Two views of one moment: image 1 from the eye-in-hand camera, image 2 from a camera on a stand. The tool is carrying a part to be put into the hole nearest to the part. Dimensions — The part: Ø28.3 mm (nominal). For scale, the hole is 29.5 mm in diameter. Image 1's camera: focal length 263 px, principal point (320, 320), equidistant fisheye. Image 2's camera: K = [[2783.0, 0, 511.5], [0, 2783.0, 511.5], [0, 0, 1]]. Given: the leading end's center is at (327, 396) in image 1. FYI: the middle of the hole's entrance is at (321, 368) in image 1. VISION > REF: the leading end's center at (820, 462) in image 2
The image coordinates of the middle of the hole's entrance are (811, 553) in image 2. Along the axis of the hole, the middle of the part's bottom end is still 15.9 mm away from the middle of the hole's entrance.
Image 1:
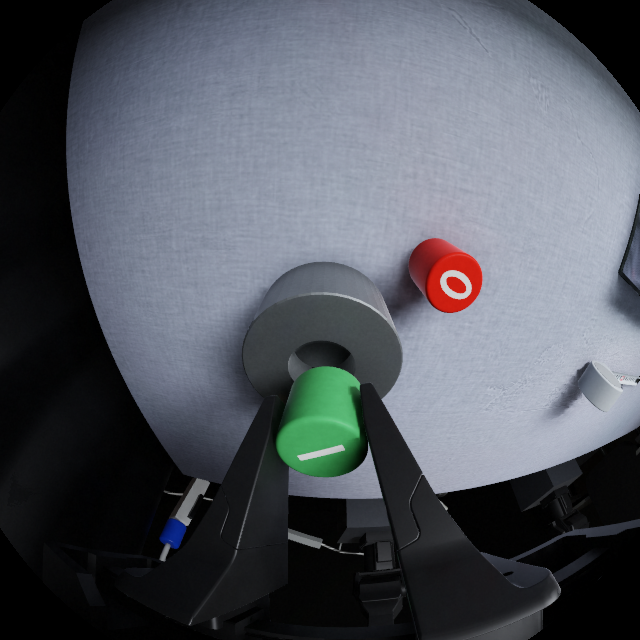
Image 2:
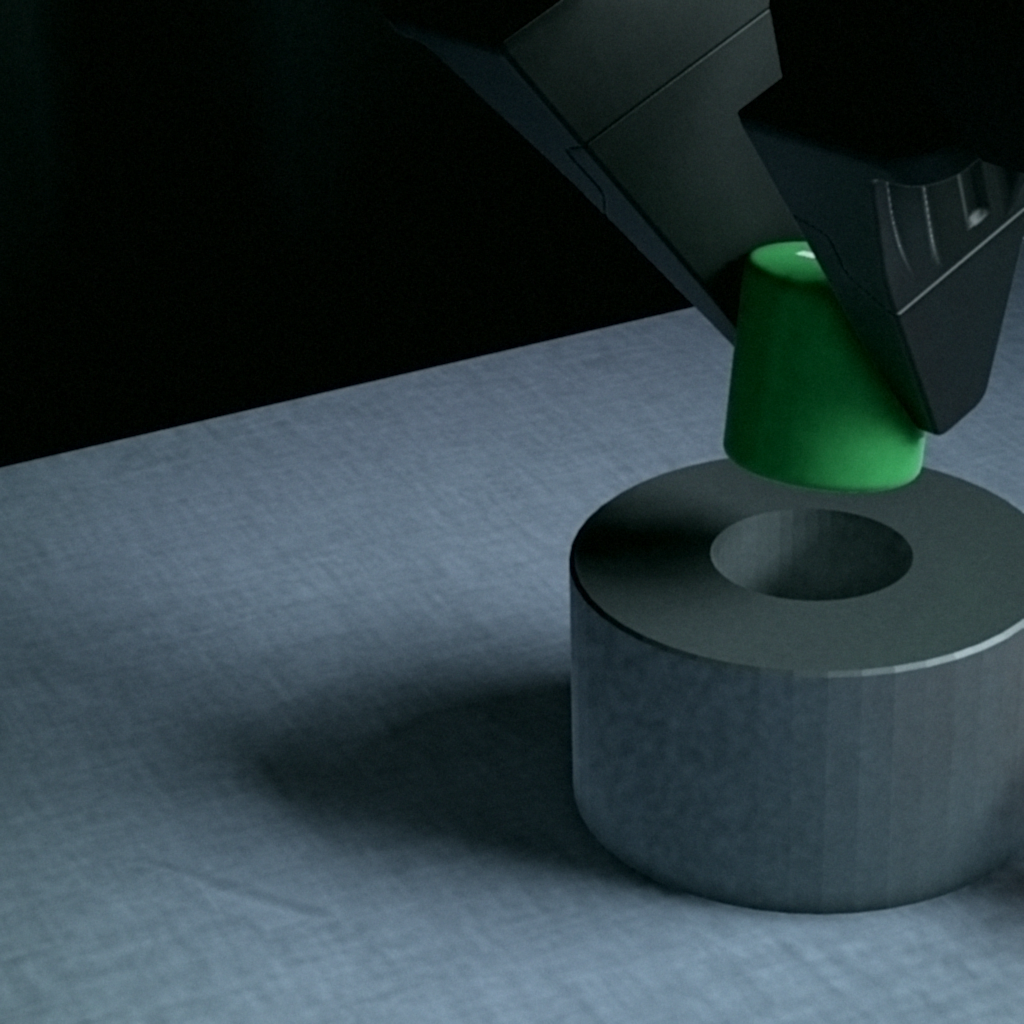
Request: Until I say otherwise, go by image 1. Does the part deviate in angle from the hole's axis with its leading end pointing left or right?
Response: right
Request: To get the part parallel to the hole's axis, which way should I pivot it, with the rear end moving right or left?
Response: right
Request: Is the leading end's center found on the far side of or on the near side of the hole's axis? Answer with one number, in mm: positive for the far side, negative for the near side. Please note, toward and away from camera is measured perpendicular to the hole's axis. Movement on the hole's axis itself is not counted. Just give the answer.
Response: 0.6
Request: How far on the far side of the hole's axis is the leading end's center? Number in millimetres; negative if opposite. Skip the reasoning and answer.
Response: 0.6
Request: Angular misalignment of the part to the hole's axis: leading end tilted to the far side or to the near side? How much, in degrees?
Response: far side, 9°
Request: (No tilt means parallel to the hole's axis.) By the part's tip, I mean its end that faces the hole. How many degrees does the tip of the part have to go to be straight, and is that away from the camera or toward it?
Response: 9°, toward the camera
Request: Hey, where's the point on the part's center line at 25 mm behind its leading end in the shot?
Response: (321, 443)
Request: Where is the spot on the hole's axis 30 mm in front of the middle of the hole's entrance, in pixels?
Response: (319, 423)
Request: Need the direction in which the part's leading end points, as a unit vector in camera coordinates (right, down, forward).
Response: [0.09, -0.35, 0.93]
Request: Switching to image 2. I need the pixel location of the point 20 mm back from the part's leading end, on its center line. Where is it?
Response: (837, 328)
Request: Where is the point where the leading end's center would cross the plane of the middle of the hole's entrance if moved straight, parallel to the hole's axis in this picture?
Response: (818, 561)
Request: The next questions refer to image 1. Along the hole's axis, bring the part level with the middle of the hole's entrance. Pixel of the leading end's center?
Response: (327, 369)
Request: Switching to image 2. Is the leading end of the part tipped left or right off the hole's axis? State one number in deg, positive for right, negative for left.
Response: -6
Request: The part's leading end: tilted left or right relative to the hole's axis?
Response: left
